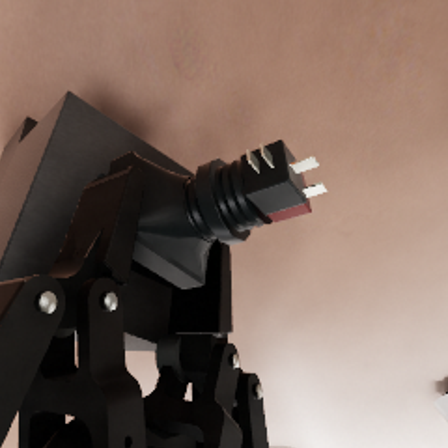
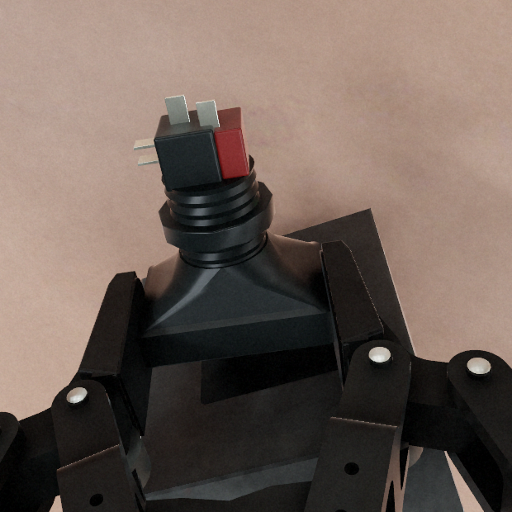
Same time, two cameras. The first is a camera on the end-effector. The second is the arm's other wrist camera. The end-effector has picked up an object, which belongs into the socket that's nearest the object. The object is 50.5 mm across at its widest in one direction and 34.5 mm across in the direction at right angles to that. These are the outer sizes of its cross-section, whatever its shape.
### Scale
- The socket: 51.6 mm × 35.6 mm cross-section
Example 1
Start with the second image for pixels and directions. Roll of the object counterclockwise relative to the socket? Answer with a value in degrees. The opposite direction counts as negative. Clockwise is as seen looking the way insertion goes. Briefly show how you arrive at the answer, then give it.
Across its leading end, its midline runs from [150, 329] to [329, 305]
Matched to the socket, that would run from [151, 328] to [329, 305]
So it's rolled about 1° counterclockwise
Final answer: 1

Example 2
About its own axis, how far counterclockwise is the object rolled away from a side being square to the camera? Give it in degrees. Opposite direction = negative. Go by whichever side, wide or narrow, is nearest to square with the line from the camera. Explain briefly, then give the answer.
Across its leading end, its midline runs from [150, 329] to [329, 305]
Square to the camera, that would run from [150, 336] to [327, 298]
So it's rolled about 7° clockwise
Final answer: -7

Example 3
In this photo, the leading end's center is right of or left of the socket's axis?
Left

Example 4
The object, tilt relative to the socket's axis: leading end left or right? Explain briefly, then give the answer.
Leading end at [239, 317]
50 mm back along its center line: [204, 152]
If it were straight, that would be at [163, 176]
The difference has a component of 47.4 px right
At about 4.21 px/mm, that's 47.4 / 4.21 = 11.3 mm
Its rear end leans asin(11.3 / 50) = 13° that way, so its leading end points left
Final answer: Left

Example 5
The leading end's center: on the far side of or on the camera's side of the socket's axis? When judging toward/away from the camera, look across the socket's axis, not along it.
Camera's side

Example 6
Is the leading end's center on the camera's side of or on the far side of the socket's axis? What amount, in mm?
3.5 mm to the camera's side

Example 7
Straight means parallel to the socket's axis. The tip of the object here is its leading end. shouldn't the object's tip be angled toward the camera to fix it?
no
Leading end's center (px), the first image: [147, 227]
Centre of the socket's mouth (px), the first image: [136, 231]
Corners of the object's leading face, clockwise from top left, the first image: [109, 159], [183, 219], [182, 291], [96, 238]
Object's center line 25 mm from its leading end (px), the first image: [202, 208]
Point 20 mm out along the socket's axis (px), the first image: [166, 220]
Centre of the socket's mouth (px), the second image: [281, 336]
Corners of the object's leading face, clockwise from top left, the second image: [157, 294], [322, 270], [337, 345], [143, 370]
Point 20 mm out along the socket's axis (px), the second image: [258, 290]
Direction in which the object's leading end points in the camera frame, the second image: [0.17, 0.85, 0.50]
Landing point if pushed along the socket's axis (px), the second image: [260, 357]
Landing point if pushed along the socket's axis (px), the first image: [121, 236]

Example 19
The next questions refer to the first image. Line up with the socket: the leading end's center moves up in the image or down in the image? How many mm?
0.0 mm

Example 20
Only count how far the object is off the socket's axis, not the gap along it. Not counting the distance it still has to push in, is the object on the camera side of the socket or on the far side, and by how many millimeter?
On the camera side, 9.0 mm.

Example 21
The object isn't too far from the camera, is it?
No, it isn't.
